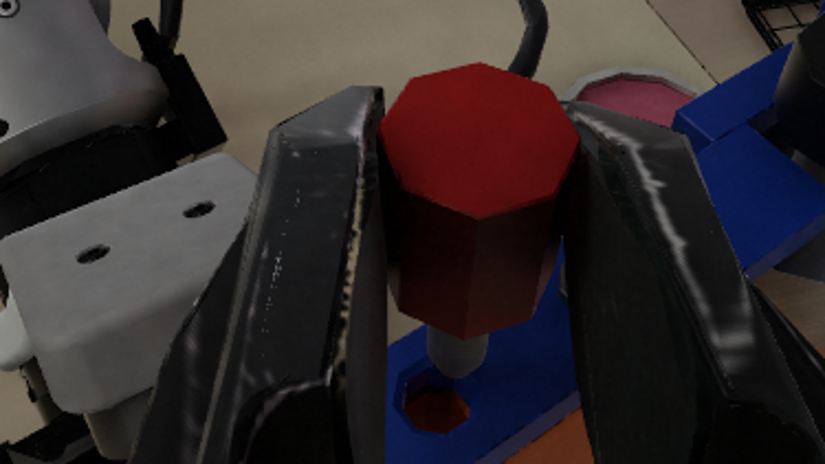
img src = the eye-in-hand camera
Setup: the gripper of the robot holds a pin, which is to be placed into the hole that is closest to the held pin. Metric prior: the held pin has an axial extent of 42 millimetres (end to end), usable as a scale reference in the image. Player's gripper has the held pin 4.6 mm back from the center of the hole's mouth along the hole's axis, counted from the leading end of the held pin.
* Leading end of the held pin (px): (454, 363)
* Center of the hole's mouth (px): (437, 396)
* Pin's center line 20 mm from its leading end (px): (464, 270)
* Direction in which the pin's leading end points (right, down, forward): [-0.01, 0.70, 0.72]
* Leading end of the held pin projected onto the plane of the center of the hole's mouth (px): (453, 382)
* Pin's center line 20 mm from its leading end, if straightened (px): (462, 268)
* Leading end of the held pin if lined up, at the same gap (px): (438, 377)
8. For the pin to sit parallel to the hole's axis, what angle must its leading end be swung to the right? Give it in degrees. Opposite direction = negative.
1
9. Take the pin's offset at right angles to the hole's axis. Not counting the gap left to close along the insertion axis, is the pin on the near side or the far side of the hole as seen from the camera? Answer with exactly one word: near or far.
far
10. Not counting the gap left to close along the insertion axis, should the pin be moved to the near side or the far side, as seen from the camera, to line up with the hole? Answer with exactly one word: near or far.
near
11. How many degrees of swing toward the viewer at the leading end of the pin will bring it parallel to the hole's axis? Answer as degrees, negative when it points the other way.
1
